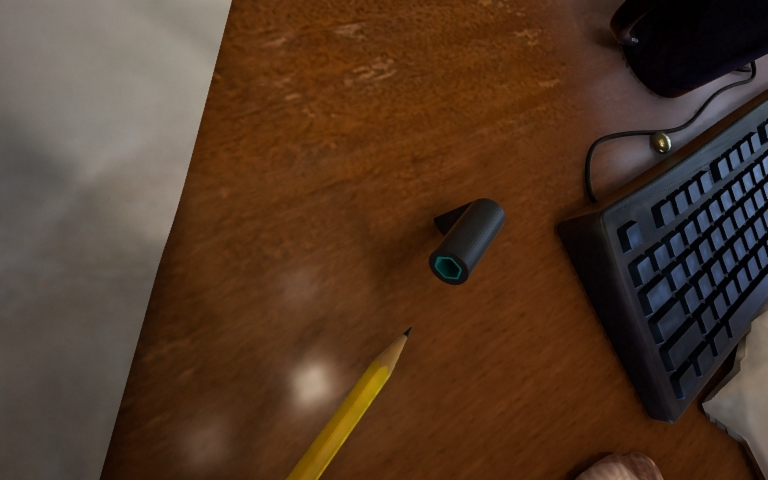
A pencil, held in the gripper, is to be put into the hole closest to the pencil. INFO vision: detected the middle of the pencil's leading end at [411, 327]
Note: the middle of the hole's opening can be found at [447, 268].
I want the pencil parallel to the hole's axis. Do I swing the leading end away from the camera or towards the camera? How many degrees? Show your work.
If it were straight, the pencil would be seen about 57° from end-on
It's seen about 67° from end-on
Its rear end leans 67 - 57 = 10° away from the camera, so its leading end points towards the camera
So: 10° away
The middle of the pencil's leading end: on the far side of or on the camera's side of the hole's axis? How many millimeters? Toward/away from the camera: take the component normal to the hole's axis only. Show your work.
Leading end at [411, 327], hole at [447, 268]
Gap along the axis ≈ 29.3 mm
Pushed straight in, it lands at [447, 277]
Its miss has a component of 8.0 px away from the camera
Scale that way ≈ 1.68 px/mm
Offset = 8.0 / 1.68 = 4.8 mm
So: 4.8 mm to the far side
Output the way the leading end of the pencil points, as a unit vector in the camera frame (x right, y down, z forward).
[0.57, -0.65, 0.50]
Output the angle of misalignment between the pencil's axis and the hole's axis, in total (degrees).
10
